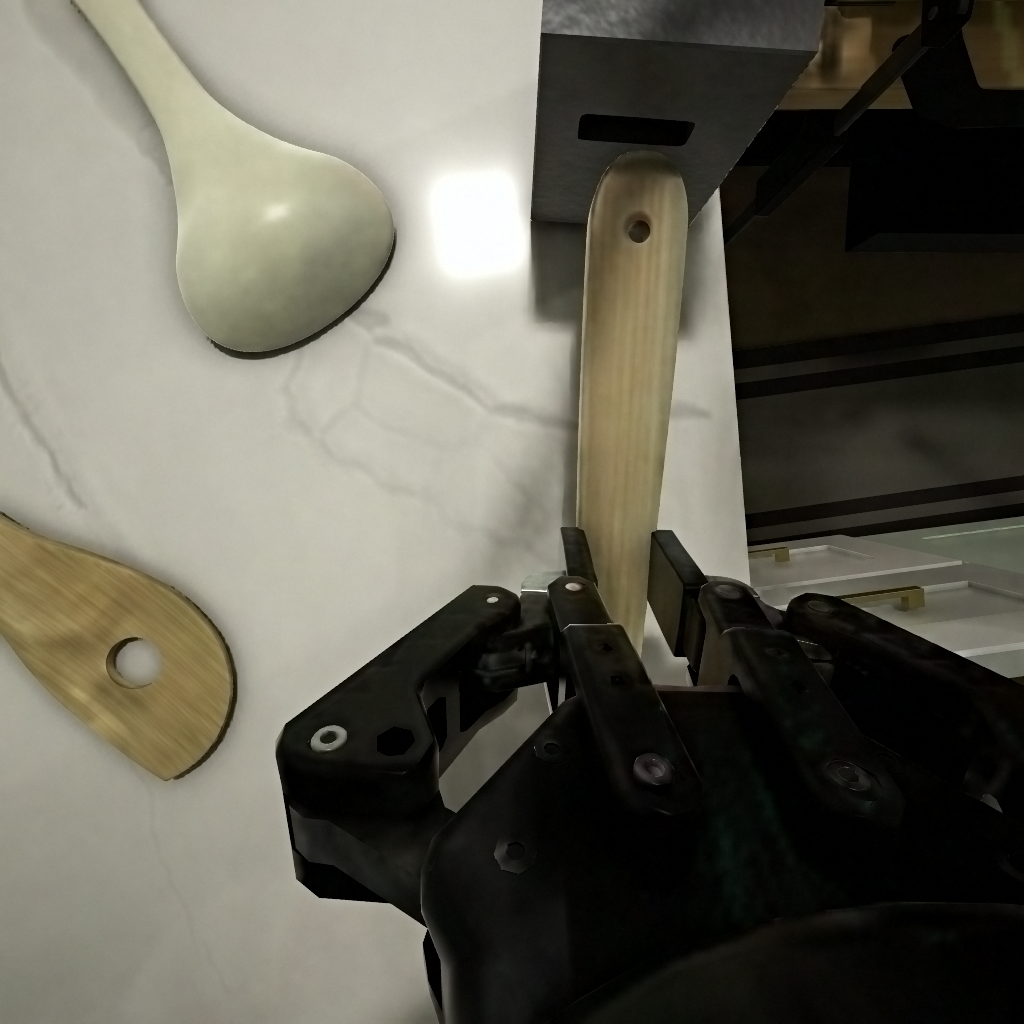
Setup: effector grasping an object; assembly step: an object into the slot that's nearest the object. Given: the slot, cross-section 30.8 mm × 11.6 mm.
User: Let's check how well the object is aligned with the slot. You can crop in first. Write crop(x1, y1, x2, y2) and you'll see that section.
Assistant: crop(470, 90, 970, 590)
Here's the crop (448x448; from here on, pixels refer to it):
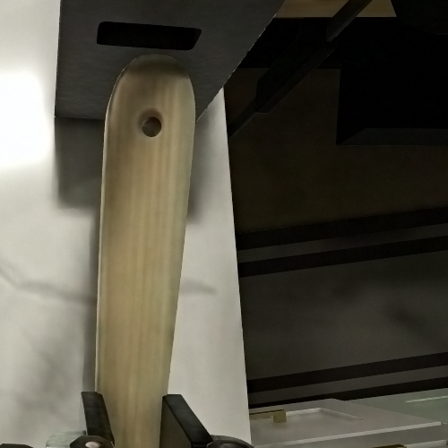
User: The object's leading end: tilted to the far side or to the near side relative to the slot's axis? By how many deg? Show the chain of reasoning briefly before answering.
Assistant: Leading end at (154, 58)
50 mm back along its center line: (140, 225)
If it were straight, that would be at (139, 223)
The difference has a component of 2.5 px to the far side
At about 0.72 px/mm, that's 2.5 / 0.72 = 3.5 mm
Its back end leans asin(3.5 / 50) = 4° that way, so its leading end points to the near side
So: Near side, 4 degrees
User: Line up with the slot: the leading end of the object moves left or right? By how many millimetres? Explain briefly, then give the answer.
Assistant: Leading end at (154, 58), slot at (147, 36)
Gap along the axis ≈ 5.3 mm
Pushed straight in, it lands at (156, 40)
Its miss has a component of 9.2 px right
Scale that way ≈ 3.33 px/mm
Offset = 9.2 / 3.33 = 2.8 mm
So: Left, 2.8 mm
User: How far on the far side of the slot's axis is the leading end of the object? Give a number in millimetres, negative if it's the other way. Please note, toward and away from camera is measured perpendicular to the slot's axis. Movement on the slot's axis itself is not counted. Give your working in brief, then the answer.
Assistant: Leading end at (154, 58), slot at (147, 36)
Gap along the axis ≈ 5.3 mm
Pushed straight in, it lands at (156, 40)
Its miss has a component of 4.1 px to the far side
Scale that way ≈ 2.0 px/mm
Offset = 4.1 / 2.0 = 2.0 mm
So: 2.0
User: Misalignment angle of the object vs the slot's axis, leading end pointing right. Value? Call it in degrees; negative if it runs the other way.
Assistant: 0
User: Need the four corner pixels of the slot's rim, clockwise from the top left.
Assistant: (99, 21), (204, 28), (191, 51), (95, 44)
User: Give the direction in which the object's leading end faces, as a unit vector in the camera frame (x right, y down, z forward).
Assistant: [0.05, -0.98, -0.17]
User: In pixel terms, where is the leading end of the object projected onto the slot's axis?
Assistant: (145, 55)
